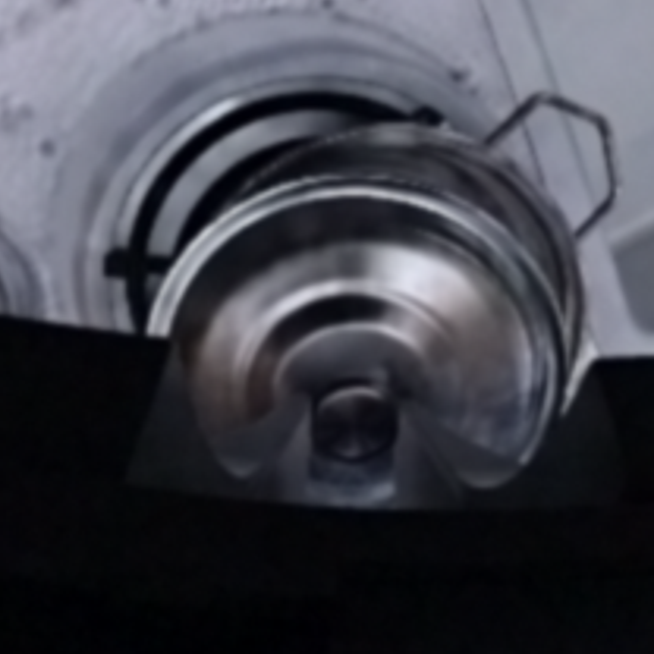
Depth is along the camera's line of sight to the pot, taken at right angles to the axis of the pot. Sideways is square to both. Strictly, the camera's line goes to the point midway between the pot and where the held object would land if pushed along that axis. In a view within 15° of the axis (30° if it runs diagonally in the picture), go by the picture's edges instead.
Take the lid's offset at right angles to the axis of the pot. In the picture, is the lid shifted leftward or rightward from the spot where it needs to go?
It's shifted leftward.
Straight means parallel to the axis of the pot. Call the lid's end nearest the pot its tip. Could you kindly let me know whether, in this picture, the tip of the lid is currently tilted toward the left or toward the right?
The tip is tilted toward the right.
